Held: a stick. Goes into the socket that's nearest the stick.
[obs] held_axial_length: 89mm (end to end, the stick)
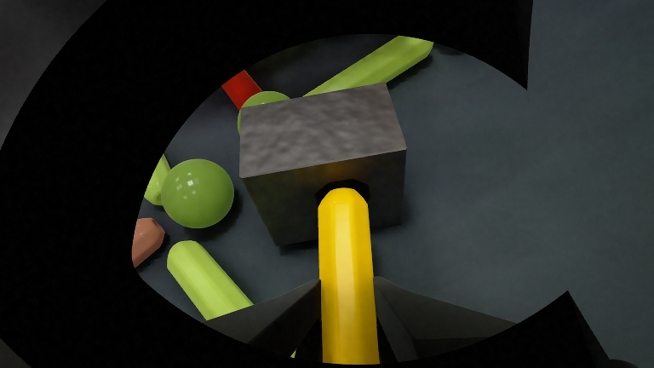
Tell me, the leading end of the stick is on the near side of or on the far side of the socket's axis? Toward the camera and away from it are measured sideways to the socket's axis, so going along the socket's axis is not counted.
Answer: Near side

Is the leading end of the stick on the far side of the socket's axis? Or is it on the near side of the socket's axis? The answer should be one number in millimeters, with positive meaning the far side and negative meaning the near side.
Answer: -8.6

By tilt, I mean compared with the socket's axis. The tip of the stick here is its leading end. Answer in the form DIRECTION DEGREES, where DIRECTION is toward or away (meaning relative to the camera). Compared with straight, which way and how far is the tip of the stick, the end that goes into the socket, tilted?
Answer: toward 11.3

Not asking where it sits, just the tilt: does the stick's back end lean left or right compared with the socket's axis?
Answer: Left

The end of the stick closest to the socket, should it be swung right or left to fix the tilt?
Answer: It should be swung left.

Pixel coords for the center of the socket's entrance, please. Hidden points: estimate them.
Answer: [342, 196]

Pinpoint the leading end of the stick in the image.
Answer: [342, 193]

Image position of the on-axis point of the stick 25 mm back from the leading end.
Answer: [345, 260]

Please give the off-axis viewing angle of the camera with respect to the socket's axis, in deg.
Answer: 56.0

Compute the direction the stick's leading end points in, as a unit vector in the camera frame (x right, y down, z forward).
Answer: [-0.03, -0.91, 0.42]

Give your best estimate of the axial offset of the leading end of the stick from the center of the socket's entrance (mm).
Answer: 4.2

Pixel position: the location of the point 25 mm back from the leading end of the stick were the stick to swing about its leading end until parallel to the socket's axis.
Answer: [353, 254]

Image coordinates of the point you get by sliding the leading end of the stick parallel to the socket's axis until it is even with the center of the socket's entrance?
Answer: [340, 184]
